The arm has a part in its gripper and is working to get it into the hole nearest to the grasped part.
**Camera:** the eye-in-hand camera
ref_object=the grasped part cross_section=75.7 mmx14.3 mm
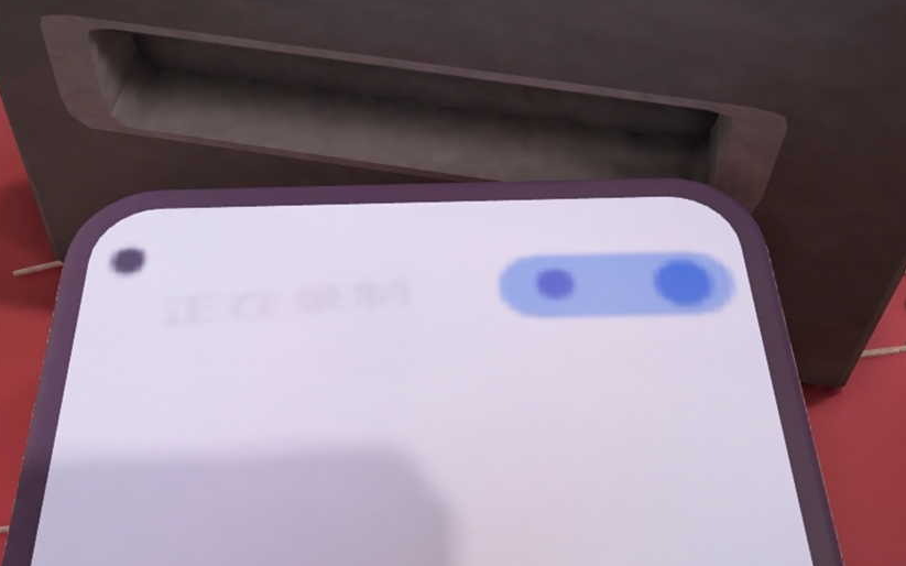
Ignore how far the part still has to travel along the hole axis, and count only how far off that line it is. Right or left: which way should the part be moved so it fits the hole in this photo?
left
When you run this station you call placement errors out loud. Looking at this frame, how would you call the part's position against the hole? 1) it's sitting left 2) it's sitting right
2
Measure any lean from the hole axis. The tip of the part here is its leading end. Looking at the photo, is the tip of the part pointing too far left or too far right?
It's pointing too far left.
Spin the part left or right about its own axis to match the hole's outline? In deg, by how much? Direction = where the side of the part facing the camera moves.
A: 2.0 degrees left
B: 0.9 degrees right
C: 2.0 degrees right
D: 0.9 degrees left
C
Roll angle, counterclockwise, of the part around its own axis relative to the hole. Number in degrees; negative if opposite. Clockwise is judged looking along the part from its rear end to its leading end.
2.0
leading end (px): [413, 217]
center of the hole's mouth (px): [400, 119]
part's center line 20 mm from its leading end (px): [415, 361]
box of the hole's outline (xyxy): [83, 25, 737, 211]
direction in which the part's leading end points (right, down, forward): [0.00, -0.79, 0.62]
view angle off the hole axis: 46.1 degrees
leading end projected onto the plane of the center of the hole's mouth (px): [435, 125]
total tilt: 11.2 degrees
